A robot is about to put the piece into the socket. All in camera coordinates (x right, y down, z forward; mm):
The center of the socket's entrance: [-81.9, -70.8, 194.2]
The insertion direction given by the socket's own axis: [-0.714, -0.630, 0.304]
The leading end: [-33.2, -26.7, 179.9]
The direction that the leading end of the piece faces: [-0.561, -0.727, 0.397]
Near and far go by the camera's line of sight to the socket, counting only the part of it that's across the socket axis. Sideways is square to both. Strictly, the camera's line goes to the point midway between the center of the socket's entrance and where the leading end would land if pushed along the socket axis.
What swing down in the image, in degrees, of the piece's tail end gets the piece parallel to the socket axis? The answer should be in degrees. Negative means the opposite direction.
-10.1
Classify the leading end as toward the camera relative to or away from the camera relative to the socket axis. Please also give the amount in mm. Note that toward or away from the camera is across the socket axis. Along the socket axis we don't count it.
away, 6 mm
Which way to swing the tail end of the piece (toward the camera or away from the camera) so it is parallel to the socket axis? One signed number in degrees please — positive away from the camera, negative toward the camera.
5.9
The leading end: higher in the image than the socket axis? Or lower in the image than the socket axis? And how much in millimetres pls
lower, 1 mm
